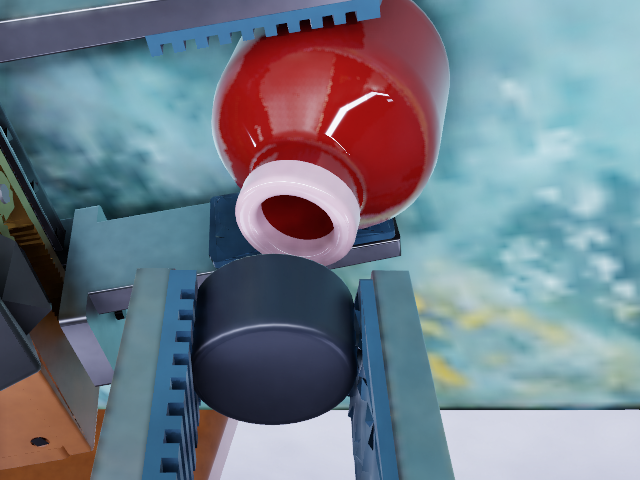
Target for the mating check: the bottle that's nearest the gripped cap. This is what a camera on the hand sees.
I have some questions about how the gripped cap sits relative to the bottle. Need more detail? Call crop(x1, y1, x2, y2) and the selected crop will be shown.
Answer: crop(120, 130, 400, 410)
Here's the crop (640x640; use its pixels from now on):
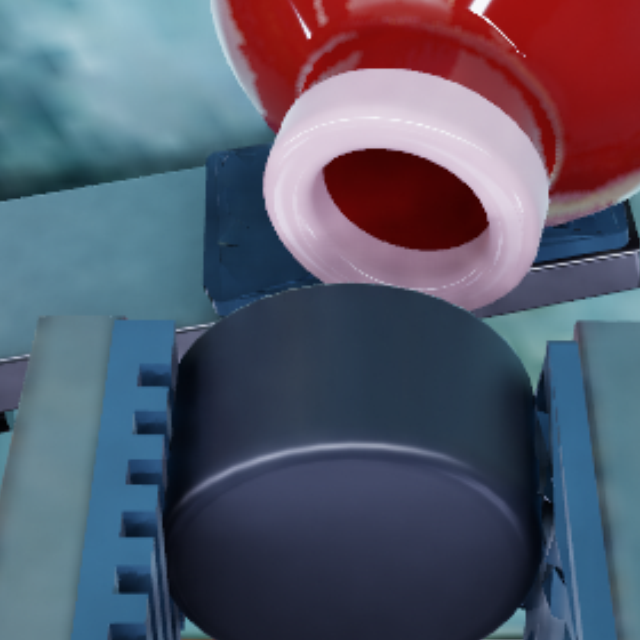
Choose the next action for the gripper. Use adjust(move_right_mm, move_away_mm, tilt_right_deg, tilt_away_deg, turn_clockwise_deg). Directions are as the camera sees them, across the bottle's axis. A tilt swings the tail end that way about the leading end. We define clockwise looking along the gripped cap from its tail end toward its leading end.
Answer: adjust(-1.2, -1.5, -13, 7, 0)
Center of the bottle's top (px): (395, 224)
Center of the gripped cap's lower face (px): (351, 412)
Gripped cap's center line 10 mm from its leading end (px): (350, 524)
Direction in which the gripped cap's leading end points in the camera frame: [-0.04, -0.68, 0.73]
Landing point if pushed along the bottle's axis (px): (406, 241)
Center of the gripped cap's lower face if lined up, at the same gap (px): (339, 394)
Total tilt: 15 degrees
